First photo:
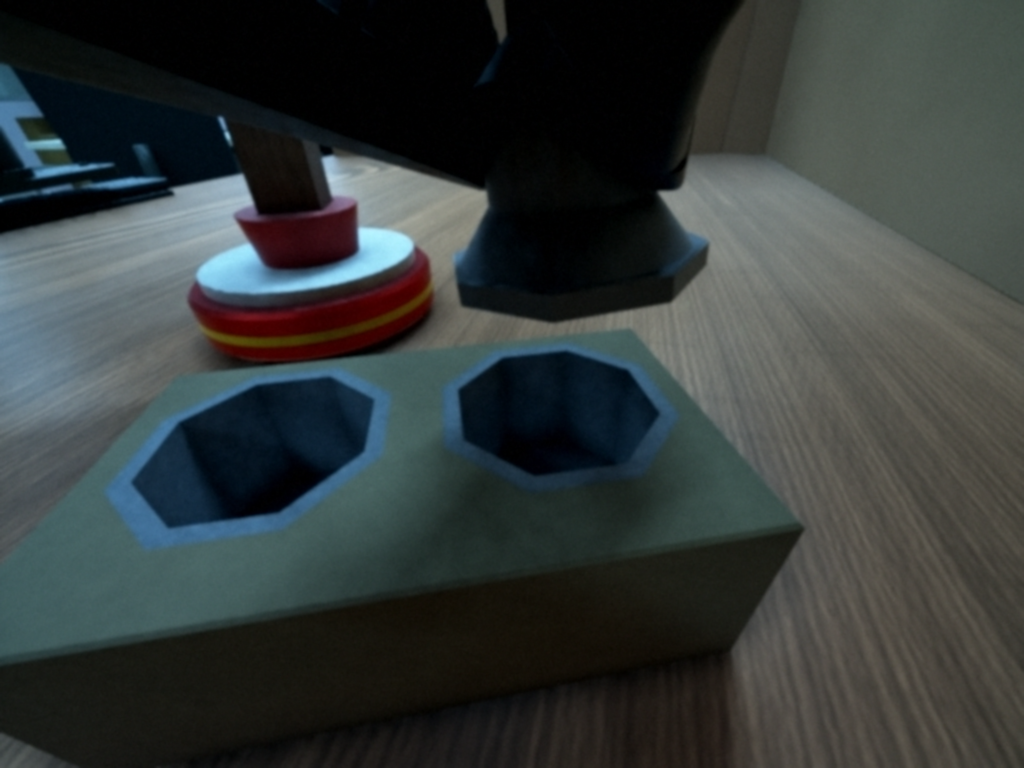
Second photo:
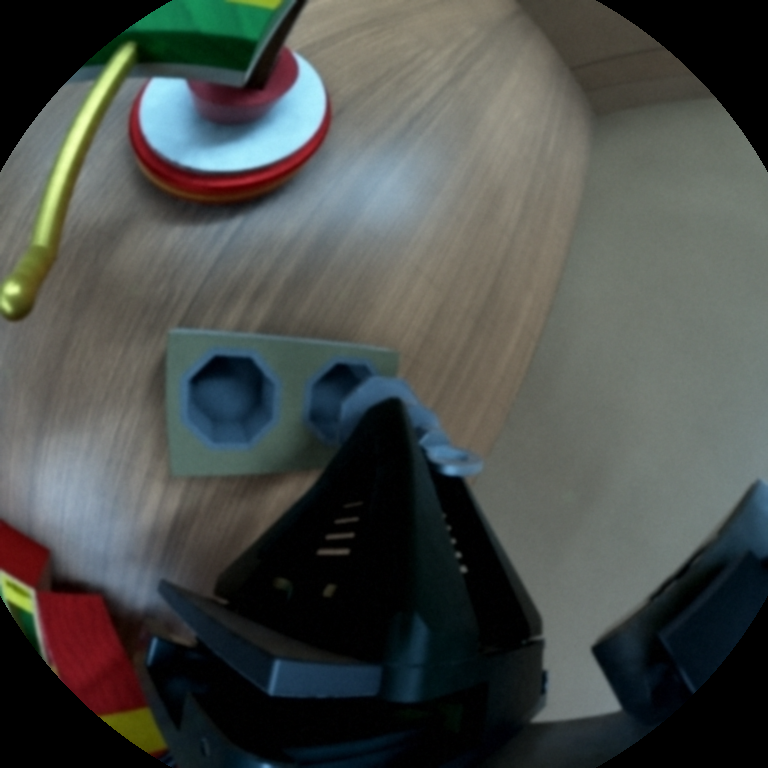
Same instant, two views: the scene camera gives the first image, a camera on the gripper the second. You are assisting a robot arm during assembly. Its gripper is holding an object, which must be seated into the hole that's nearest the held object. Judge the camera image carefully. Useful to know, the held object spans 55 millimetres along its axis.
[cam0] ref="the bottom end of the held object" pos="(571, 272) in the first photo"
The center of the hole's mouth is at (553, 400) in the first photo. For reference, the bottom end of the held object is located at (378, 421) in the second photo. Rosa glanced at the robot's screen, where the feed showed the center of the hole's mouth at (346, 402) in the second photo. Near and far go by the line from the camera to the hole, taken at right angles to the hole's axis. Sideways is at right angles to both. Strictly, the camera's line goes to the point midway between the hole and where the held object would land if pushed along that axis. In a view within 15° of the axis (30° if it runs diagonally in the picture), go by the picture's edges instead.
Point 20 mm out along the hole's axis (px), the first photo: (556, 309)
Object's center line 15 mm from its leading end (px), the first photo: (567, 168)
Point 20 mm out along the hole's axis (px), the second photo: (367, 414)
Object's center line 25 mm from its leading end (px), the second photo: (412, 439)
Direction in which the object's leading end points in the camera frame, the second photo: [-0.48, -0.14, 0.87]
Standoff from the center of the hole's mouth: 2.68 cm
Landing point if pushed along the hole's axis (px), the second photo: (350, 404)
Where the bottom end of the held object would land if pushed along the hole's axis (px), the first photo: (564, 403)
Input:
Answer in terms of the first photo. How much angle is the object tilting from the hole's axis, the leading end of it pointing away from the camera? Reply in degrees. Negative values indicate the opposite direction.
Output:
-2.1
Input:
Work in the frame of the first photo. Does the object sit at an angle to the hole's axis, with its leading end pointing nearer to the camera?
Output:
Yes
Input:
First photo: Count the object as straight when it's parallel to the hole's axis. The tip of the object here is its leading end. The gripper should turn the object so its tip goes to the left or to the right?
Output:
So the tip goes to the left.
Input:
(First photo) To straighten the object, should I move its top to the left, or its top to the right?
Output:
Top to the right
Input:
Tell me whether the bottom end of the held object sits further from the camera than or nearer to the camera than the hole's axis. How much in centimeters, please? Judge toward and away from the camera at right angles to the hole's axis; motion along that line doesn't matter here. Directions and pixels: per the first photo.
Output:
Nearer, 0.06 cm
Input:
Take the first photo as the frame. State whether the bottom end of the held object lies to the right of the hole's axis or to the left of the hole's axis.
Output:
Right
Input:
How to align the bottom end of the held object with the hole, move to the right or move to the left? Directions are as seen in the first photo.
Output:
Left
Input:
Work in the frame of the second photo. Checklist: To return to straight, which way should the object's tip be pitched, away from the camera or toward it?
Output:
The tip should be pitched 5.5° toward the camera.
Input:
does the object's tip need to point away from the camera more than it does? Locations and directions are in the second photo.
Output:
no
